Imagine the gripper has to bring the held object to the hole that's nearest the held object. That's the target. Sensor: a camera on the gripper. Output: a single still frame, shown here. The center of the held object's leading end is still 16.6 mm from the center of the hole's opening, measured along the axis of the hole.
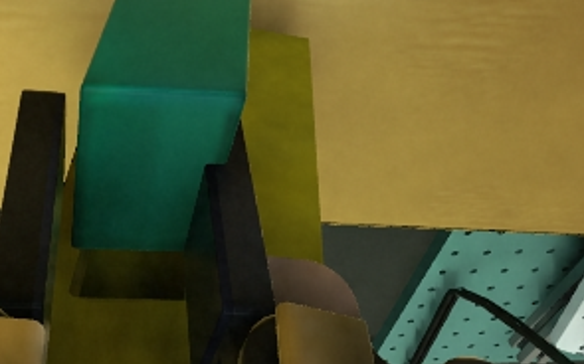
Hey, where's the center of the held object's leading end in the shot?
(148, 188)
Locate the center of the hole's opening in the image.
(142, 231)
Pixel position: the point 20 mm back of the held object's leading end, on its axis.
(160, 102)
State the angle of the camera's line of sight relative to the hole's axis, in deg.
38
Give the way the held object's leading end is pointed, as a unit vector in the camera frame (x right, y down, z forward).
[-0.10, 0.72, 0.69]
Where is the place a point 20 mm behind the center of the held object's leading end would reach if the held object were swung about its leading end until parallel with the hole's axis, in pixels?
(161, 106)
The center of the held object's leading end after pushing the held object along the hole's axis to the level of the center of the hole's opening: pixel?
(140, 241)
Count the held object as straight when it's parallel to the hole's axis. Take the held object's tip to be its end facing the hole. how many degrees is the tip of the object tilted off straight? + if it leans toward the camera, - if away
+3°
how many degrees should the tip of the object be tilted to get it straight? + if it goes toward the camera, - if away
-3°
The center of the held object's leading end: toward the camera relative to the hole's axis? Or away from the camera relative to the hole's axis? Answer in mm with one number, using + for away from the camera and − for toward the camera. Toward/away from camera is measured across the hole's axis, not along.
-2.6
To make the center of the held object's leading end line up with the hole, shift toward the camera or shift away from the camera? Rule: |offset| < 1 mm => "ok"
Away
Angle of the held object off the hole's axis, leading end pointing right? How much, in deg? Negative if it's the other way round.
1
